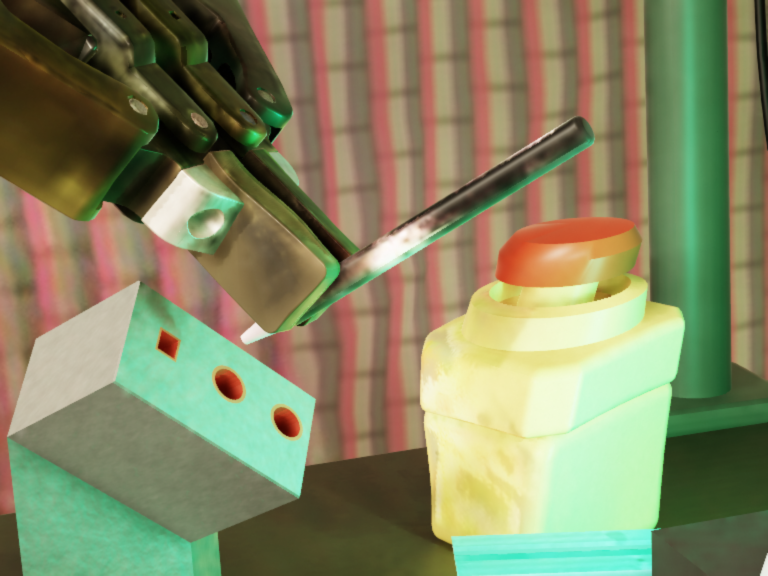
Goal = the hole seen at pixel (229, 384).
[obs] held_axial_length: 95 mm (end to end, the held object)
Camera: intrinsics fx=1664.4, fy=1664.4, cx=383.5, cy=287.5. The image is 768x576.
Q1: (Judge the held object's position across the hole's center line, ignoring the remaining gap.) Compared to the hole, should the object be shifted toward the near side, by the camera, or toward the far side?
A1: Toward the far side, 3 mm.
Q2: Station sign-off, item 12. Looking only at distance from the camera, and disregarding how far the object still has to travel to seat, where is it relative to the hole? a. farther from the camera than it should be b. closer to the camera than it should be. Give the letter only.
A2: b
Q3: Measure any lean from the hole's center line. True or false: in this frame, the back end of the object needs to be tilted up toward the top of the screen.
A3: False
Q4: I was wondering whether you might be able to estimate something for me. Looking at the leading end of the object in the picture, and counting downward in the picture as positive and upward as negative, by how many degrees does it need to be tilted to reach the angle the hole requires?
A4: -4°
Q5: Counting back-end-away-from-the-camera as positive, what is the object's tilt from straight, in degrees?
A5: 12 degrees
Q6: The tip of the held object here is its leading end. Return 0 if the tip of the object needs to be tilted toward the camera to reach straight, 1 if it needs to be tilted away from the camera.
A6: 1
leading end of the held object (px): (243, 340)
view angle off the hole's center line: 48 degrees
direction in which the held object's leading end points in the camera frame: [-0.78, 0.47, 0.41]
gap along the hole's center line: 13 mm
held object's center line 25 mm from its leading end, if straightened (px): (320, 301)
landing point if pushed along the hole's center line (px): (206, 358)
